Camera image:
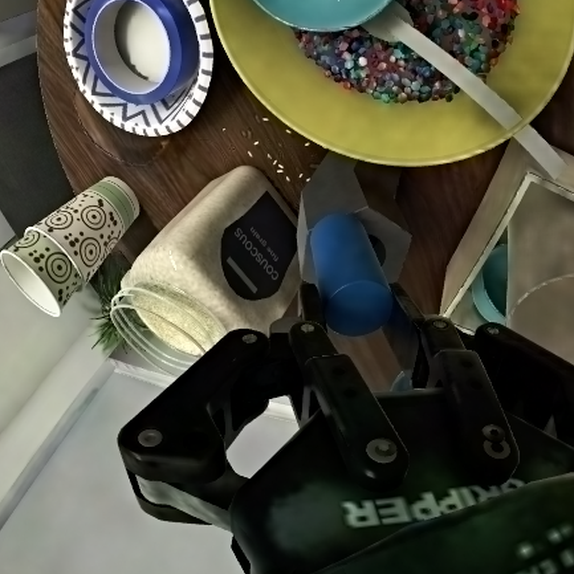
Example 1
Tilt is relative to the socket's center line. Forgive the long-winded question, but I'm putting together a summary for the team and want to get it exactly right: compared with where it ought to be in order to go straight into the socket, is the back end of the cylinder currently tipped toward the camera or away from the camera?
Toward
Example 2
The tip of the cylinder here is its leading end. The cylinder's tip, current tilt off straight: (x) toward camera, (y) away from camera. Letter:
y
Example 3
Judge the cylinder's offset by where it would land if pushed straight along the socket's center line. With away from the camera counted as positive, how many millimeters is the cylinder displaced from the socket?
-18.6 mm
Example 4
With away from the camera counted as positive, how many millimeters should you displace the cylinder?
18.6 mm
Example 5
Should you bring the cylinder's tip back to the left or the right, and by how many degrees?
The right, 2°
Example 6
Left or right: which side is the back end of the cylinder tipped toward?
Right
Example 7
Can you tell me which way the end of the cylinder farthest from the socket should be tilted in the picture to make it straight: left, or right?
Left
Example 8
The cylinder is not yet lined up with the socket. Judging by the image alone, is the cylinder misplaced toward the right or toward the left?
Toward the left
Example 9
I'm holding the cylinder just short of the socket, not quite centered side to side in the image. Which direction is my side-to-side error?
Leftward.
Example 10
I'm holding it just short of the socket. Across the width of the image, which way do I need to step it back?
To the right.
